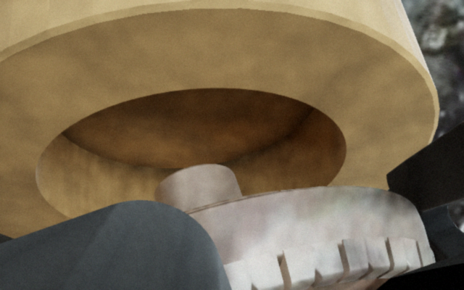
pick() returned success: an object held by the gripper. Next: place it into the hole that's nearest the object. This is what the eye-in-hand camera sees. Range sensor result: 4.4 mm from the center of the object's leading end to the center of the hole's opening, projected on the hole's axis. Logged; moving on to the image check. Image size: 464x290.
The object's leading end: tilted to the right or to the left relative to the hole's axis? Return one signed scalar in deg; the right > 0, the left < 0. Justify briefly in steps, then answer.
Leading end at (194, 185)
10 mm back along its center line: (205, 224)
If it were straight, that would be at (198, 226)
The difference has a component of 7.0 px to the right
At about 4.56 px/mm, that's 7.0 / 4.56 = 1.5 mm
Its rear end leans asin(1.5 / 10) = 9° that way, so its leading end points to the left
Answer: -9
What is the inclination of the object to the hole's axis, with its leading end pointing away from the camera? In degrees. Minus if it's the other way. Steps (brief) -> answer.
If it were straight, the object would be seen about 64° from end-on
It's seen about 62° from end-on
Its rear end leans 64 - 62 = 2° nearer to the camera, so its leading end points further from the camera
Answer: 2
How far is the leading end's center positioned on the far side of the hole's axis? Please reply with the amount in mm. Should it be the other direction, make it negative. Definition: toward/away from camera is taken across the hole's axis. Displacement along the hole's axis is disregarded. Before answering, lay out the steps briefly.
Leading end at (194, 185), hole at (196, 179)
Gap along the axis ≈ 4.4 mm
Pushed straight in, it lands at (192, 168)
Its miss has a component of 10.8 px nearer to the camera
Scale that way ≈ 1.93 px/mm
Offset = 10.8 / 1.93 = 5.6 mm
Answer: -5.6
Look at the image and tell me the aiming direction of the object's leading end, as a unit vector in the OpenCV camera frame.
[-0.28, -0.81, 0.51]
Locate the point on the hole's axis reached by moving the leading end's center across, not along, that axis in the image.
(197, 195)
